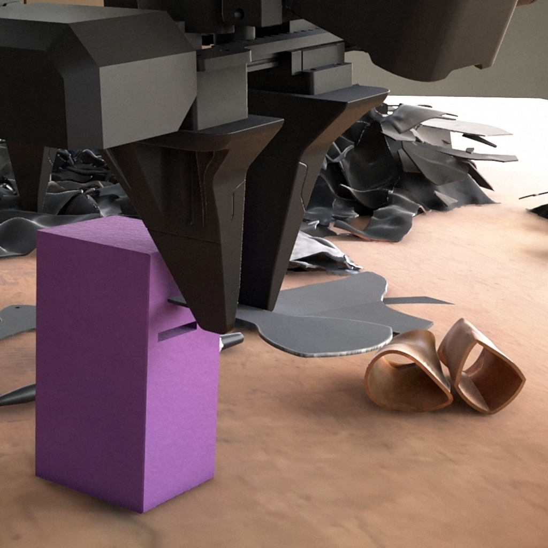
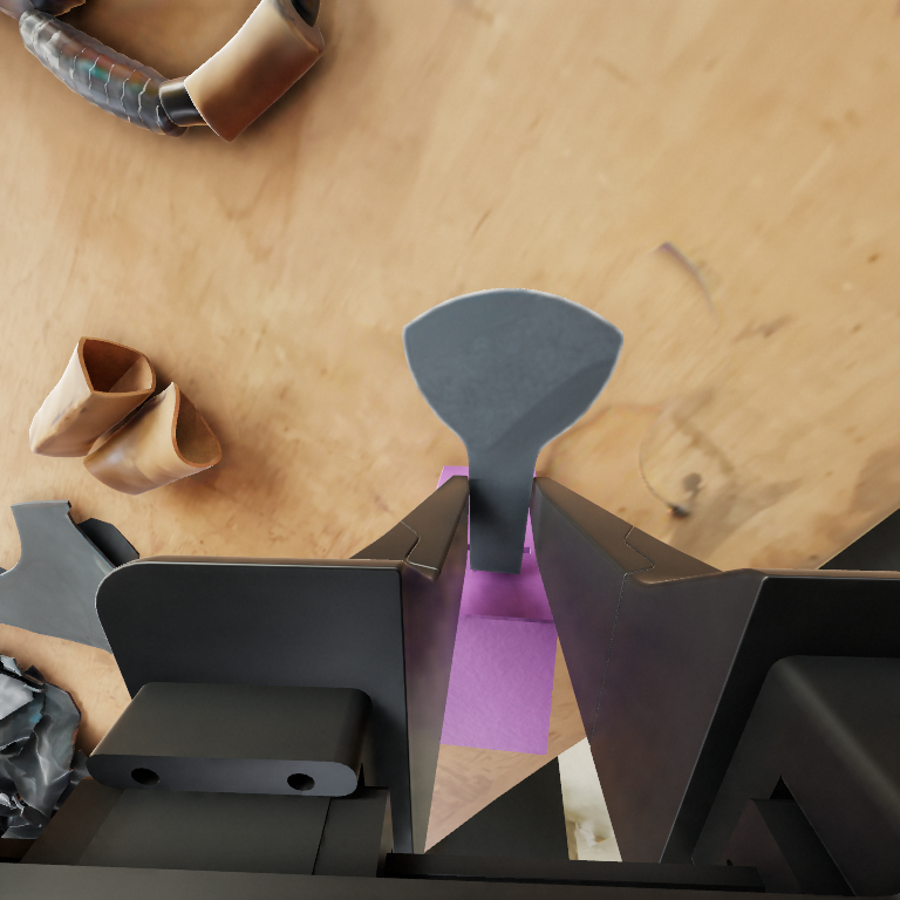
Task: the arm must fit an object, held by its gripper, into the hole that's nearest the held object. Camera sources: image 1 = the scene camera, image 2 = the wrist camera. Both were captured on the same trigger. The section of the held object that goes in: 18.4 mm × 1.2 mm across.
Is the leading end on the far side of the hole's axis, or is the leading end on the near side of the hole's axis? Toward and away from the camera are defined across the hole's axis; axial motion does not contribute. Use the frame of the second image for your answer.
near side

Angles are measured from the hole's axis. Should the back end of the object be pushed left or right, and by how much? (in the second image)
Left, 2°

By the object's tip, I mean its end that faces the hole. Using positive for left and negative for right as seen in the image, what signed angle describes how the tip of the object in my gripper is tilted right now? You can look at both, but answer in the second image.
2°

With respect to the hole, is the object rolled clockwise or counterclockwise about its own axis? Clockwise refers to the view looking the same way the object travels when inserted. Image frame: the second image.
clockwise

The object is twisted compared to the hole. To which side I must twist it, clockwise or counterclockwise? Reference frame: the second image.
Counterclockwise

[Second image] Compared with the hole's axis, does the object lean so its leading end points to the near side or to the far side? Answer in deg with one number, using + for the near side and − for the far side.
1

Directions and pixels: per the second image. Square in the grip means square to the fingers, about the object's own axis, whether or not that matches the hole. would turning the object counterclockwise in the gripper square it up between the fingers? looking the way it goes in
yes

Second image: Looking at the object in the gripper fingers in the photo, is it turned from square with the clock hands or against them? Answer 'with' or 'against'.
with
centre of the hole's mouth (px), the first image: (177, 331)
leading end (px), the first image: (181, 297)
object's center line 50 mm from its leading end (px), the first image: (308, 331)
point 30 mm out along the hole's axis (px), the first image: (253, 350)
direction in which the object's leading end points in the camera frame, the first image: [-0.81, -0.19, 0.56]
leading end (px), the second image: (495, 570)
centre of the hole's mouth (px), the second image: (496, 548)
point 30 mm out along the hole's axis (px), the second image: (497, 457)
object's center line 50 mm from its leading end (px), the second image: (505, 394)
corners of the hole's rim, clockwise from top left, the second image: (463, 543), (530, 547), (530, 553), (462, 549)
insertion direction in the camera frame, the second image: [0.03, 0.92, 0.38]
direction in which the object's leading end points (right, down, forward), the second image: [-0.01, 0.93, 0.37]
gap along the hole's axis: 0.7 mm
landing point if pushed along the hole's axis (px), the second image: (495, 573)
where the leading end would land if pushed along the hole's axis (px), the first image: (179, 296)

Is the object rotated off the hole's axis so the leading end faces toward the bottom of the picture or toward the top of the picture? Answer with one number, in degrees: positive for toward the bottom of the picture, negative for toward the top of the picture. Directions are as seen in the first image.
-1

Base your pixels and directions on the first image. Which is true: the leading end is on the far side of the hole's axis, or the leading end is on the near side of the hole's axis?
near side

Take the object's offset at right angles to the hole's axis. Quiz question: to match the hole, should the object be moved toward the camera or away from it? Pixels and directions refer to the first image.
Away from it
